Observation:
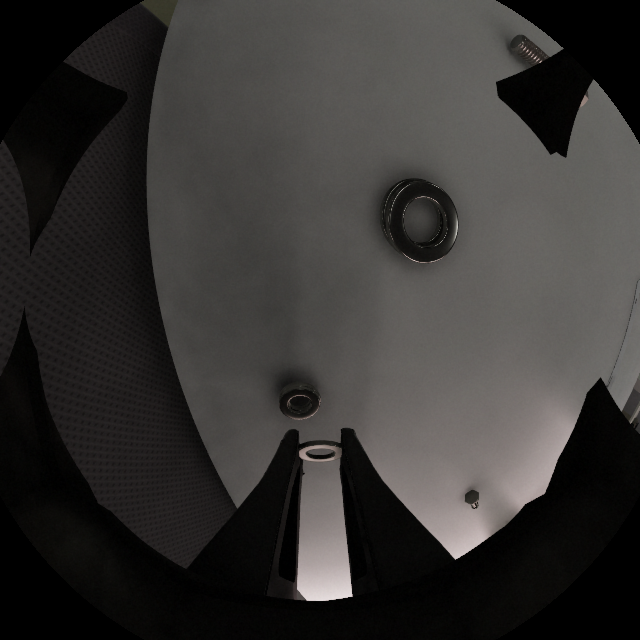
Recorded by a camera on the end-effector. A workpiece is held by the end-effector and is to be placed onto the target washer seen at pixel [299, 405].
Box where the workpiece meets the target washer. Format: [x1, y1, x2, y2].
[250, 380, 370, 500]
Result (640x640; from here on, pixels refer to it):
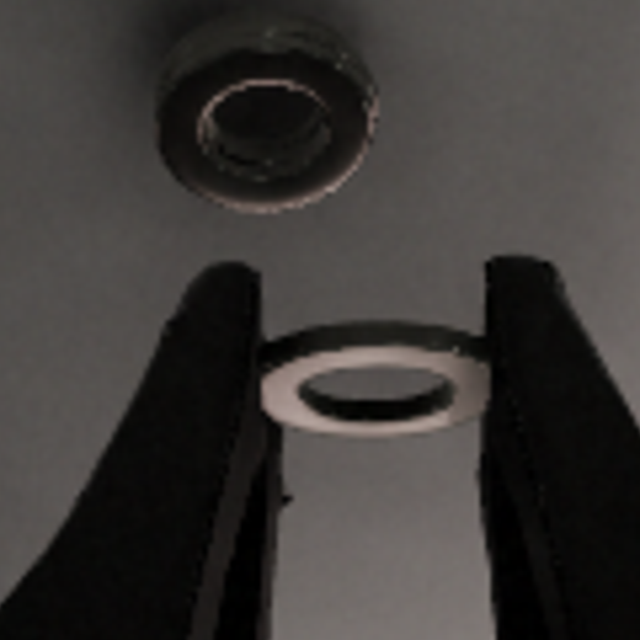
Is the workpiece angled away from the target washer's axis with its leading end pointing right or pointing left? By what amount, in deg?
Right, 7°
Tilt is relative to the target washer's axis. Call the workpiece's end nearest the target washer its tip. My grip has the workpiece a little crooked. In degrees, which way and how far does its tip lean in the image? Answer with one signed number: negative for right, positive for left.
-7°
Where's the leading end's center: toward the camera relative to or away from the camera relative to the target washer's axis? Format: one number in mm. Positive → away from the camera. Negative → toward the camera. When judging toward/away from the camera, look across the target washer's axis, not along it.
2.3
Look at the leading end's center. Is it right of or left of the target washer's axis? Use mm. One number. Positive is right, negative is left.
6.1
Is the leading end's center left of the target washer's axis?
No
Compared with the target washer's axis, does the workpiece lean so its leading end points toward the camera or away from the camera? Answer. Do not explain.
Toward
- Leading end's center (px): (375, 373)
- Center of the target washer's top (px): (265, 134)
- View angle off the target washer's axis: 39°
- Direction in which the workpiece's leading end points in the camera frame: [-0.02, -0.61, 0.79]
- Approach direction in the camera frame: [-0.13, -0.34, 0.93]
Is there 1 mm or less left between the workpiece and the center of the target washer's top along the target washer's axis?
No
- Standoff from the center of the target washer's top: 27.5 mm
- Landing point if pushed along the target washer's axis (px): (335, 145)
